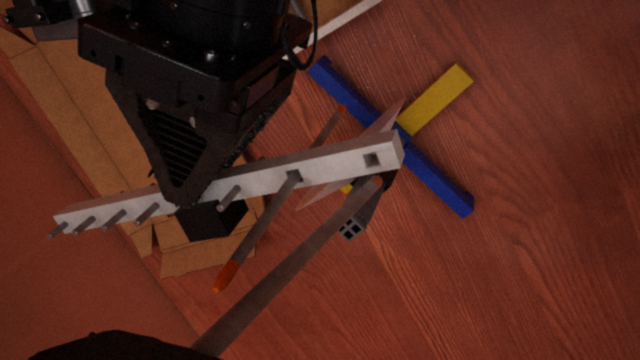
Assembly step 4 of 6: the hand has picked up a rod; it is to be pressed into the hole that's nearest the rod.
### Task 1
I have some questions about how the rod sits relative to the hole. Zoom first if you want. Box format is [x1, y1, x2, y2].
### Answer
[330, 130, 440, 240]
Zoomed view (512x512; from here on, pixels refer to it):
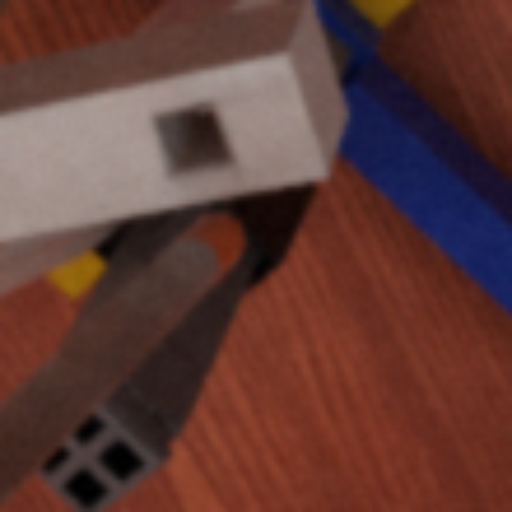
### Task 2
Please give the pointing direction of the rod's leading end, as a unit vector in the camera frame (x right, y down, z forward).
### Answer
[0.35, -0.24, 0.91]
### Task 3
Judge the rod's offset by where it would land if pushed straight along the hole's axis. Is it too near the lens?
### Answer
No
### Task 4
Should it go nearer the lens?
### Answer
Yes
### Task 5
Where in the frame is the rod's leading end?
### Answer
[228, 229]
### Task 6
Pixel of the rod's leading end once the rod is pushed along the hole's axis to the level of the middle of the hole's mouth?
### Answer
[233, 217]
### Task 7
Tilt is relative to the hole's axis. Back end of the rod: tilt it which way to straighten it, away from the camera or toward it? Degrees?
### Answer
Away from the camera, 12°
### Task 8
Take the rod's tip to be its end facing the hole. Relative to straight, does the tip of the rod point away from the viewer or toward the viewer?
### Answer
away
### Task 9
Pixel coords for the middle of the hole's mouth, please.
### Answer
[191, 141]
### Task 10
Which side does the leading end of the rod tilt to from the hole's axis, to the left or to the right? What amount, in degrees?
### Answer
8 degrees right
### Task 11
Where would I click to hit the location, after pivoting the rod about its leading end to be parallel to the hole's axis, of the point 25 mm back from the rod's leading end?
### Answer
[176, 359]
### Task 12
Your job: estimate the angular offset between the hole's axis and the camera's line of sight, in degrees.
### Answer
28
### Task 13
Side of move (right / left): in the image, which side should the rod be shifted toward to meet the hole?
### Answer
Left
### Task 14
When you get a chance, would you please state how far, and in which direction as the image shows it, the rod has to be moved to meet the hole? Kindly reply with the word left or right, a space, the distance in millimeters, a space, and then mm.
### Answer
left 6.7 mm
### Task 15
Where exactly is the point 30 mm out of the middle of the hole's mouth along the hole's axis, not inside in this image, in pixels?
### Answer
[121, 290]
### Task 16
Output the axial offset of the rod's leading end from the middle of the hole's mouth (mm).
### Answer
2.5
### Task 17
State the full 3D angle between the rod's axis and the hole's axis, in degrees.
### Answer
14
